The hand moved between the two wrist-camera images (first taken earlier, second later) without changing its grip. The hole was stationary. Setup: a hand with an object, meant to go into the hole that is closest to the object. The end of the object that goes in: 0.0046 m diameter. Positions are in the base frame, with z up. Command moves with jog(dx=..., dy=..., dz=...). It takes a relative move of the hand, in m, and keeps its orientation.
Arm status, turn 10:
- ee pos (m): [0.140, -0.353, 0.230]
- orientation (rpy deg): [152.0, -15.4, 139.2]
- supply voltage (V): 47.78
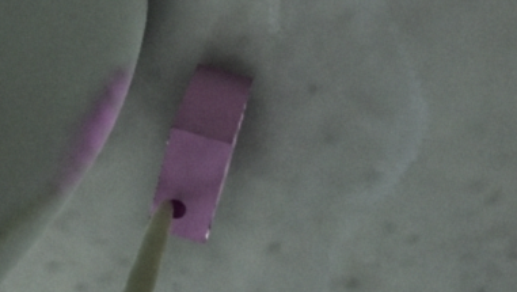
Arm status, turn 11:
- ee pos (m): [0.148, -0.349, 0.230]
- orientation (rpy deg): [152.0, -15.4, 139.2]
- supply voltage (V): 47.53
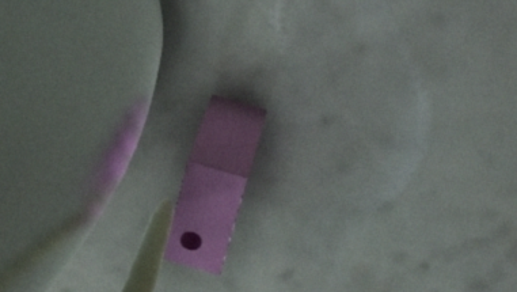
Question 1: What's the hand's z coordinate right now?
0.230 m
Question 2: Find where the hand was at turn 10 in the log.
[0.140, -0.353, 0.230]
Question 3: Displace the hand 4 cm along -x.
jog(dx=-0.040, dy=0.000, dz=0.000)
